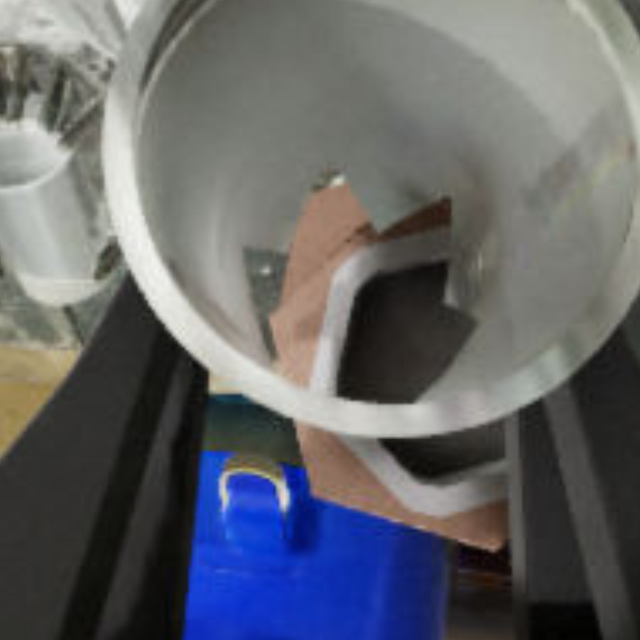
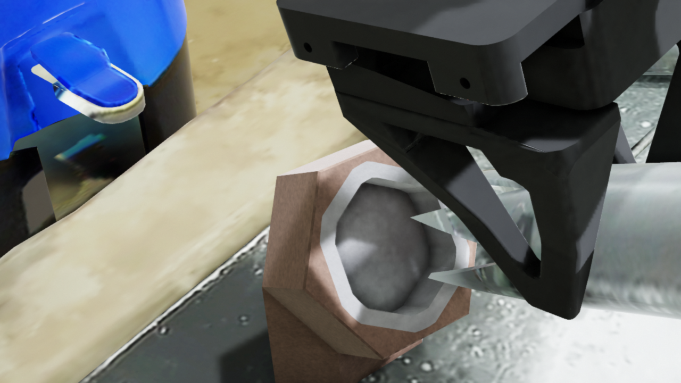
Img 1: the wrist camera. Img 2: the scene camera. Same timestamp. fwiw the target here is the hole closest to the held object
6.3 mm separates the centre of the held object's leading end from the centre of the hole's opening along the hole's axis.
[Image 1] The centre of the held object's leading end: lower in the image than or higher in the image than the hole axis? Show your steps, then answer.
Leading end at [352, 325], hole at [446, 366]
Gap along the axis ≈ 6.3 mm
Pushed straight in, it lands at [351, 326]
Its miss has a component of 40.4 px up in the image
Scale that way ≈ 5.41 px/mm
Offset = 40.4 / 5.41 = 7.5 mm
=> Higher

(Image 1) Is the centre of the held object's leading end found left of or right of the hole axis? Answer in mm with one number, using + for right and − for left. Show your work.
Leading end at [352, 325], hole at [446, 366]
Gap along the axis ≈ 6.3 mm
Pushed straight in, it lands at [351, 326]
Its miss has a component of 94.3 px left
Scale that way ≈ 5.42 px/mm
Offset = 94.3 / 5.42 = 17.4 mm
=> -17.4

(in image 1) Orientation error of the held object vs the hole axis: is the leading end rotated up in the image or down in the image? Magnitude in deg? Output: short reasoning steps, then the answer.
Leading end at [352, 325]
50 mm back along its center line: [357, 282]
If it were straight, that would be at [363, 307]
The difference has a component of 24.6 px up in the image
At about 7.87 px/mm, that's 24.6 / 7.87 = 3.1 mm
Its rear end leans asin(3.1 / 50) = 4° that way, so its leading end points down in the image
=> 4 degrees down

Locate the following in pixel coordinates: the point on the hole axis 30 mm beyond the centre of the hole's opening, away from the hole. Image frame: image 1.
[471, 366]

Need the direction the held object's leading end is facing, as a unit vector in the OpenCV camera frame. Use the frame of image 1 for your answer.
[0.07, 0.17, 0.98]

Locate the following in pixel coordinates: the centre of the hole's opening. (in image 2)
[397, 245]

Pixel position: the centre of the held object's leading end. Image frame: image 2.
[459, 229]

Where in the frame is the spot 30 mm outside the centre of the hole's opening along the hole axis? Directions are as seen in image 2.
[457, 244]

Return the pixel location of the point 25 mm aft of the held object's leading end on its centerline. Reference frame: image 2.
[515, 231]

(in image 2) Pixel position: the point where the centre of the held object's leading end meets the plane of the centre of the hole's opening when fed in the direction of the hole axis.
[447, 229]

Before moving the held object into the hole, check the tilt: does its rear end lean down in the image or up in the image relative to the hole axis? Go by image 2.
Down

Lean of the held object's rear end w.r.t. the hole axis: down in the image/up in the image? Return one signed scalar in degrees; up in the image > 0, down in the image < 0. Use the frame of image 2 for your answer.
-2

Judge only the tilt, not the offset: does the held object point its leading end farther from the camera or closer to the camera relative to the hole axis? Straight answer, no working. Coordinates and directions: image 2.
Closer

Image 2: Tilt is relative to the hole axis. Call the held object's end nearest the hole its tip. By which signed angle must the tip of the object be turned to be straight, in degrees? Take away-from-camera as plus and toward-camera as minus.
+3°
